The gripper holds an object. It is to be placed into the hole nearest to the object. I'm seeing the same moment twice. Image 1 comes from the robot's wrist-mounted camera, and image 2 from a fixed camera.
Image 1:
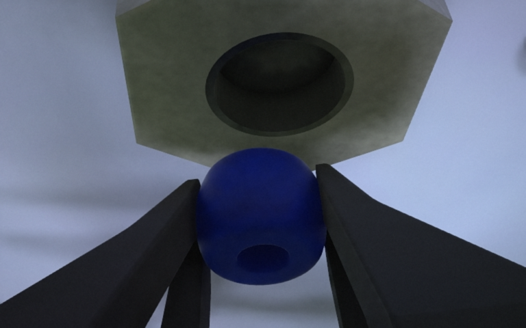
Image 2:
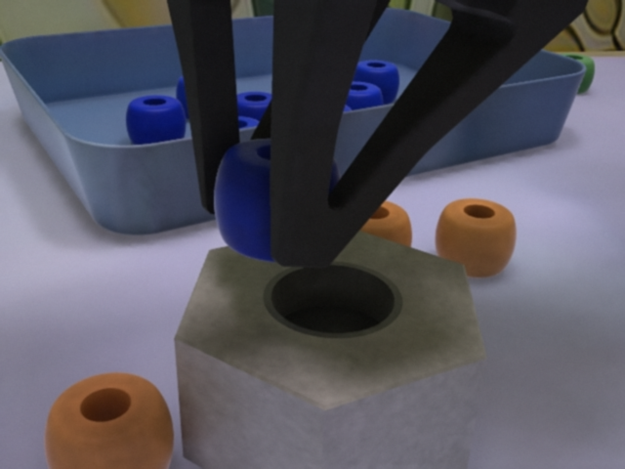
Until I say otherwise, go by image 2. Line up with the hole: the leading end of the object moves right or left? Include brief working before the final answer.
Leading end at x=274, y=240, hole at x=332, y=296
Gap along the axis ≈ 15.7 mm
Pushed straight in, it lands at x=274, y=298
Its miss has a component of 58.2 px left
Scale that way ≈ 4.14 px/mm
Offset = 58.2 / 4.14 = 14.1 mm
Answer: right

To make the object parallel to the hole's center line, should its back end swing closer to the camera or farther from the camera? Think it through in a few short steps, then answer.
If it were straight, the object would be seen about 61° from end-on
It's seen about 64° from end-on
Its back end leans 64 - 61 = 3° farther from the camera, so its leading end points closer to the camera
Answer: closer

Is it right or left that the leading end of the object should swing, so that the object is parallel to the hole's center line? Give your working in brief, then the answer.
Leading end at x=274, y=240
10 mm back along its center line: x=277, y=200
If it were straight, that would be at x=275, y=201
The difference has a component of 2.6 px right
At about 4.47 px/mm, that's 2.6 / 4.47 = 0.6 mm
Its back end leans asin(0.6 / 10) = 3° that way, so its leading end points left
Answer: right

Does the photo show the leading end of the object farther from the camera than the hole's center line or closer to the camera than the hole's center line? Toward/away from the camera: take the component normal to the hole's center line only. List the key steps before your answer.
Image 2: leading end at x=274, y=240, hole at x=332, y=296
Image 1: leading end at x=258, y=179, hole at x=279, y=89
Let g be the gap along the axis, d the offset away from image 2's camera, and s the offset to the right in image 2
s ≈ -14.1 mm
In image 2 it looks 12.0 mm out along the axis: 0.84 g + 0.55 d + 0.03 s = 12.0
In image 1 it looks 19.8 mm out along the axis: 0.73 g - 0.41 d - 0.55 s = 19.8
Solving: g = 15.7 mm, d = -1.4 mm
Answer: closer
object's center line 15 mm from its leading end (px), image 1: x=261, y=234
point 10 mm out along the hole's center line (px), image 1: x=283, y=123
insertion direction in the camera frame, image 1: [-0.07, -0.80, 0.59]
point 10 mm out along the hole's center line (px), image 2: x=334, y=260
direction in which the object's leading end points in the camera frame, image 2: [-0.09, 0.90, 0.42]
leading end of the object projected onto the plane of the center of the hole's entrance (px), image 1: x=254, y=127
